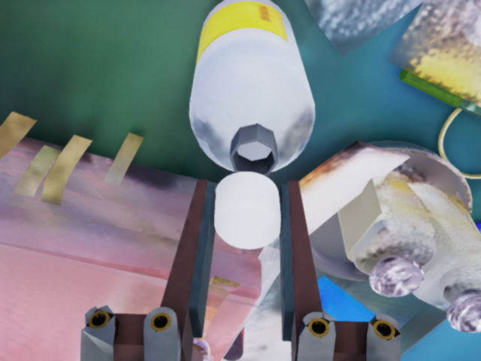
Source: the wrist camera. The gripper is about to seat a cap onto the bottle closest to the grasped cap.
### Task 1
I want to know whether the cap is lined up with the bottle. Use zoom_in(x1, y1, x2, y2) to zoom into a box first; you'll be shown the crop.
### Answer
zoom_in(200, 110, 340, 250)
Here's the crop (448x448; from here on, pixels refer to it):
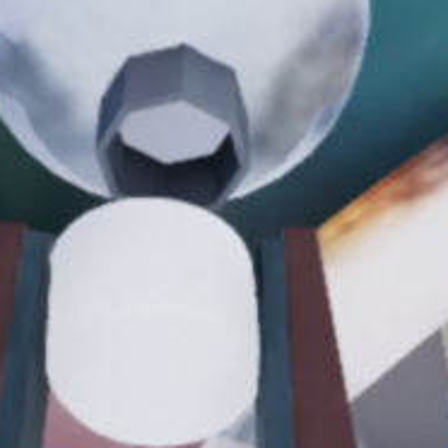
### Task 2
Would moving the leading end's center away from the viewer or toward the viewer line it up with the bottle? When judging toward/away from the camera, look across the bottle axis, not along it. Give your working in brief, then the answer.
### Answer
Leading end at (150, 276), bottle at (171, 160)
Gap along the axis ≈ 24.8 mm
Pushed straight on, it lands at (156, 175)
Its miss has a component of 16.3 px away from the viewer
Scale that way ≈ 5.54 px/mm
Offset = 16.3 / 5.54 = 2.9 mm
Answer: Toward
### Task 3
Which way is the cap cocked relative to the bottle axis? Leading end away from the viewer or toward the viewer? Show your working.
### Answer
Leading end at (150, 276)
10 mm back along its center line: (148, 328)
If it were straight, that would be at (148, 322)
The difference has a component of 5.5 px away from the viewer
At about 5.86 px/mm, that's 5.5 / 5.86 = 0.9 mm
Its back end leans asin(0.9 / 10) = 5° that way, so its leading end points toward the viewer
Answer: Toward
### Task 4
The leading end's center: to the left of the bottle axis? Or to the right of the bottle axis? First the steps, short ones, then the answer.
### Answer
Leading end at (150, 276), bottle at (171, 160)
Gap along the axis ≈ 24.8 mm
Pushed straight on, it lands at (156, 175)
Its miss has a component of 14.7 px to the left
Scale that way ≈ 6.62 px/mm
Offset = 14.7 / 6.62 = 2.2 mm
Answer: Left
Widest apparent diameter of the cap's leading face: 204 px
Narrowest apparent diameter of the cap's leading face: 148 px
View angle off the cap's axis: 43°
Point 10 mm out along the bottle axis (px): (170, 197)
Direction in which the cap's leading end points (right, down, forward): [0.04, -0.66, 0.75]
